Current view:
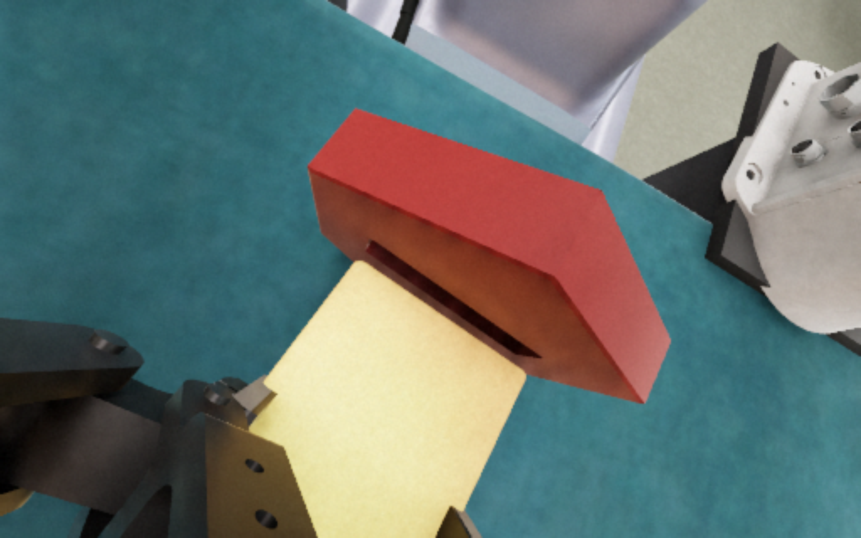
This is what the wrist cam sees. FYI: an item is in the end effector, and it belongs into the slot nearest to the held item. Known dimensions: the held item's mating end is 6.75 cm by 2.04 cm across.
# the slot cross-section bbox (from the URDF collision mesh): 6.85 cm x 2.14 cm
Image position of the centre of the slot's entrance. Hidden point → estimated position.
[450, 302]
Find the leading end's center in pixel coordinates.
[437, 320]
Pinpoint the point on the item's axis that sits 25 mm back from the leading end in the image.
[398, 386]
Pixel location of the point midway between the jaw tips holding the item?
[342, 472]
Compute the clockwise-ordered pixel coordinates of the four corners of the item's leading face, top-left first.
[359, 256], [530, 373], [500, 372], [352, 271]
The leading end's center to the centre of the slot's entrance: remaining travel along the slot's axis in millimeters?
7 mm
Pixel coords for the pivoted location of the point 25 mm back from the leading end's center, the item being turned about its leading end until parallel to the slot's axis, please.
[397, 385]
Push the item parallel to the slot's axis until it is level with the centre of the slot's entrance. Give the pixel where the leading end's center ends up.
[448, 302]
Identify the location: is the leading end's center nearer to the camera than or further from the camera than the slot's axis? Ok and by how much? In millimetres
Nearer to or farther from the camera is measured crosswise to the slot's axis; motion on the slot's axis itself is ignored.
Can't tell exactly from this view: somewhere between 0 mm and 12 mm further. I'd look again from closer, or from another side.
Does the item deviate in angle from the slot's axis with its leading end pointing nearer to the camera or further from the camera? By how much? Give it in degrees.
7 degrees further
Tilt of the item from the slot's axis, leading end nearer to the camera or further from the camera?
further
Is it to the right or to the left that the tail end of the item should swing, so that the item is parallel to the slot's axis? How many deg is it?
2 degrees left
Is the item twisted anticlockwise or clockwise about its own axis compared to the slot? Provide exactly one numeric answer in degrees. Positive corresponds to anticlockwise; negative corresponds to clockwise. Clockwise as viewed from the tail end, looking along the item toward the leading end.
0
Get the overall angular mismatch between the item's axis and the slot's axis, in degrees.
7
